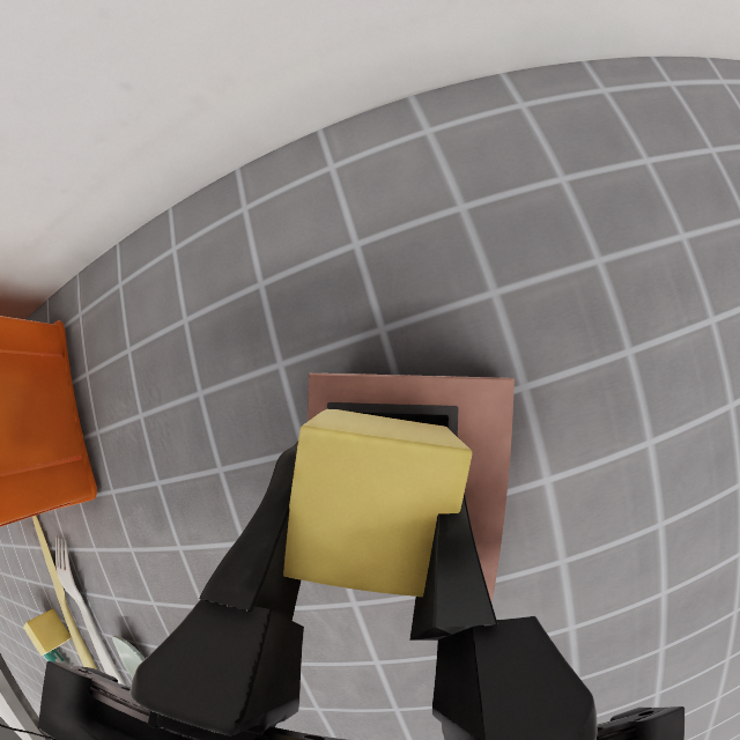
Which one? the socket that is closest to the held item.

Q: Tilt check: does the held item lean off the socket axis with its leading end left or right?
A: Left
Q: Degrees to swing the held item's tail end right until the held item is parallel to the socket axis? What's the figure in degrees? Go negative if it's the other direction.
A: -12
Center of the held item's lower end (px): [376, 475]
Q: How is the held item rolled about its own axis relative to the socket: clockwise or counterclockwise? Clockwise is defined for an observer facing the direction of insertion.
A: Clockwise
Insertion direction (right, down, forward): [0.24, 0.01, 0.97]
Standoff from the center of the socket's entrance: 8.9 mm
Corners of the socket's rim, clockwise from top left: [334, 409], [449, 415], [442, 528], [333, 516]
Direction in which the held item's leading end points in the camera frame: [0.05, 0.01, 1.00]
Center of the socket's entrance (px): [388, 470]
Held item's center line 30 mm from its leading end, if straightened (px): [344, 510]
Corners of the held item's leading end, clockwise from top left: [326, 405], [447, 426], [423, 539], [309, 519]
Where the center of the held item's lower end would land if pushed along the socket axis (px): [383, 468]
